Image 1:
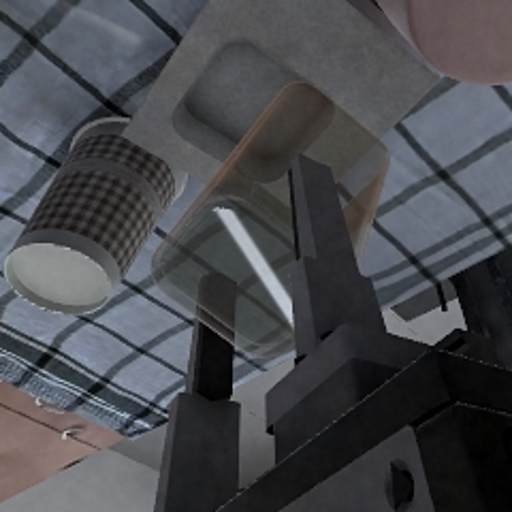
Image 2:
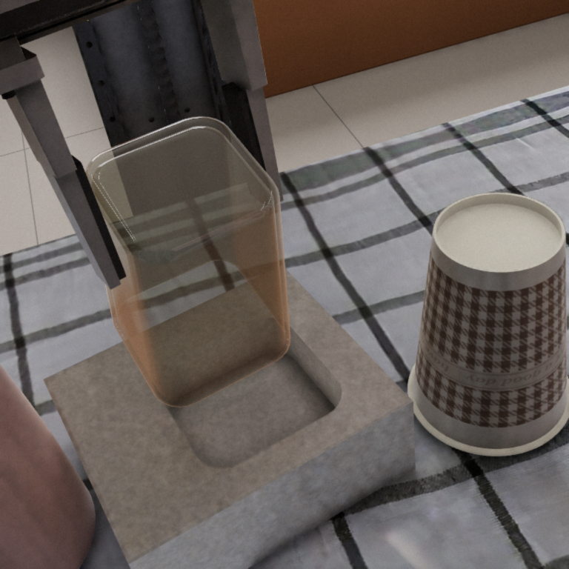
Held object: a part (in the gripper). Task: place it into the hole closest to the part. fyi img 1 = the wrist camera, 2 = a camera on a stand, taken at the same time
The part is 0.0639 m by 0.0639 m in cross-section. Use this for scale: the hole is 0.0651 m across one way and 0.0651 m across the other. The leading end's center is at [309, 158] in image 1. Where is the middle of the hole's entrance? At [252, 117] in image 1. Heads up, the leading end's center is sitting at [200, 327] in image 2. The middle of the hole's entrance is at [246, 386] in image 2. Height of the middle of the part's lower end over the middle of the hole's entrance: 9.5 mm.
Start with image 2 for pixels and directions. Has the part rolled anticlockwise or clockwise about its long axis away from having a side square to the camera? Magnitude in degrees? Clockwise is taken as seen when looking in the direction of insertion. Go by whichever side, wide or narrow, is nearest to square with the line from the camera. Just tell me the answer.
anticlockwise, 21.3 deg
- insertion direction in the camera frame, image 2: [0.13, 0.74, 0.66]
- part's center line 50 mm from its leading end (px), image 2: [190, 256]
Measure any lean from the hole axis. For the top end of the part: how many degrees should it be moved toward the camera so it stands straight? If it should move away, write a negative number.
-13.0°
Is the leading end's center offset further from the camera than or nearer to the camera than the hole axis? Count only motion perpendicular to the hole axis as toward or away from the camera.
further
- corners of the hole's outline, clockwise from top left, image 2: [145, 373], [275, 309], [354, 399], [210, 479]
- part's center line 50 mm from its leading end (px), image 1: [281, 212]
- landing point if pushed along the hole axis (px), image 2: [205, 342]
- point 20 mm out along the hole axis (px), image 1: [246, 138]
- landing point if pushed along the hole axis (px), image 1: [309, 148]
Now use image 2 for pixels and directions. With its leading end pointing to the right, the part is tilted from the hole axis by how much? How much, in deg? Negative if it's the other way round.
-4.7
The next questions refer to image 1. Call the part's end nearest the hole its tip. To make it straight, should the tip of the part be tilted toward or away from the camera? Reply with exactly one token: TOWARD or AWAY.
TOWARD
